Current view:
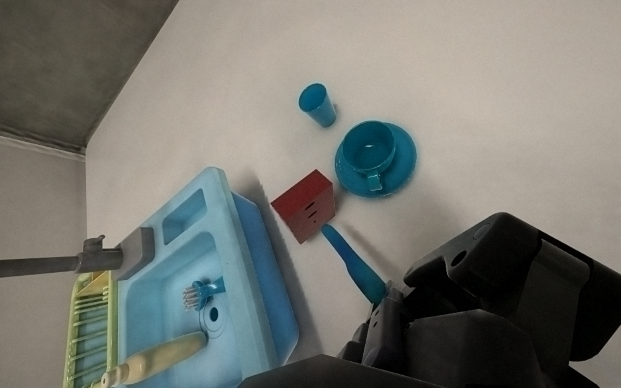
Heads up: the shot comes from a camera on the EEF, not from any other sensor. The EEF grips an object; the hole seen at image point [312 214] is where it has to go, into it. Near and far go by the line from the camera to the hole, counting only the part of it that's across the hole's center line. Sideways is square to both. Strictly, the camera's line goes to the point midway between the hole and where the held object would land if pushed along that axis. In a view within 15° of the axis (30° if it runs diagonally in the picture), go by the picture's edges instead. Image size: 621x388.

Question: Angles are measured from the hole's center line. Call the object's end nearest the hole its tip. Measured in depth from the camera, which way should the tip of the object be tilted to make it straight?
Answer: Toward the camera
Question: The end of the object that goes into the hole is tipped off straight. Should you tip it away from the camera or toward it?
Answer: toward
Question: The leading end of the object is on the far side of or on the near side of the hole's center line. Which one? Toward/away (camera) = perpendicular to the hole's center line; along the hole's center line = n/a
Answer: near side
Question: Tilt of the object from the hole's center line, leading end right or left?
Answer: right
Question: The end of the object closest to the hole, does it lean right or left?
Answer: It leans right.
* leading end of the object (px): (323, 225)
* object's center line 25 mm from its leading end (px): (337, 242)
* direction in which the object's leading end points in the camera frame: [-0.45, -0.47, 0.76]
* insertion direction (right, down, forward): [-0.62, -0.62, 0.47]
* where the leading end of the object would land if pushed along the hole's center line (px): (310, 211)
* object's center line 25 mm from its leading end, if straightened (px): (341, 244)
